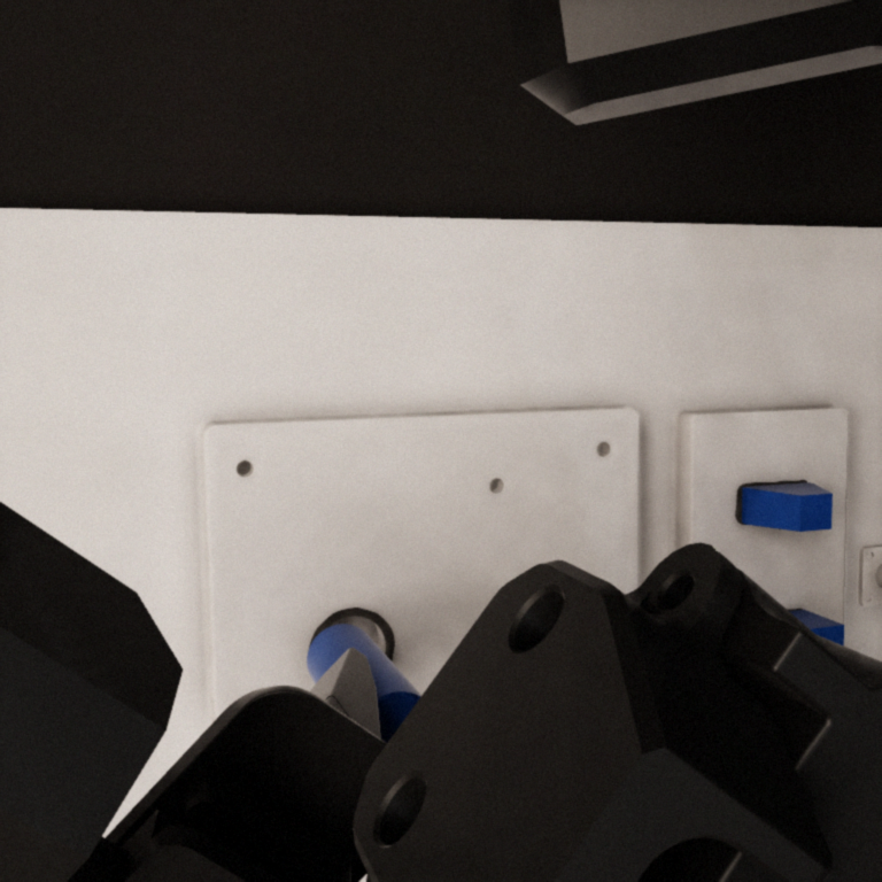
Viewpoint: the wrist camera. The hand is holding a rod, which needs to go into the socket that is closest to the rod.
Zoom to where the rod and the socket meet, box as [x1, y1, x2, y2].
[230, 590, 410, 770]
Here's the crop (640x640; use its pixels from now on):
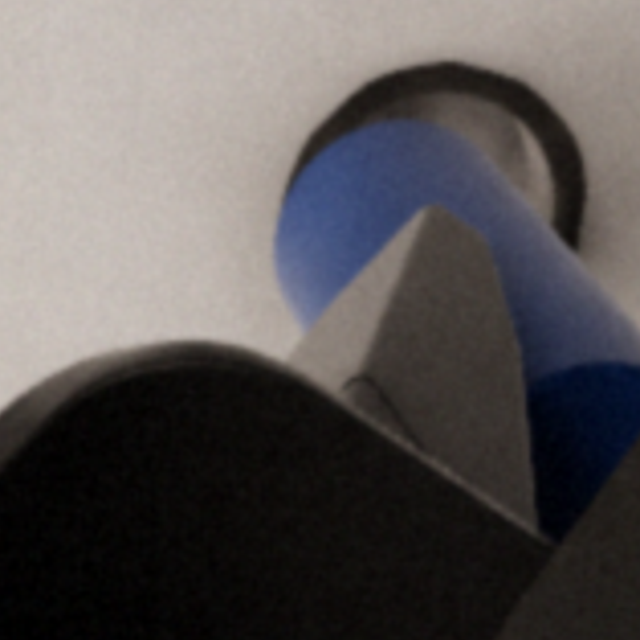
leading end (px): (394, 239)
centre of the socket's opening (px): (433, 217)
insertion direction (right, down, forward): [-0.31, -0.09, 0.95]
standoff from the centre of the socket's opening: 6.7 mm
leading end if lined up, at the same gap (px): (456, 247)
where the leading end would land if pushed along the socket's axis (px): (372, 210)
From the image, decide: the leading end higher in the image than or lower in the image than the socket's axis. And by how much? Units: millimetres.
higher, 0.9 mm
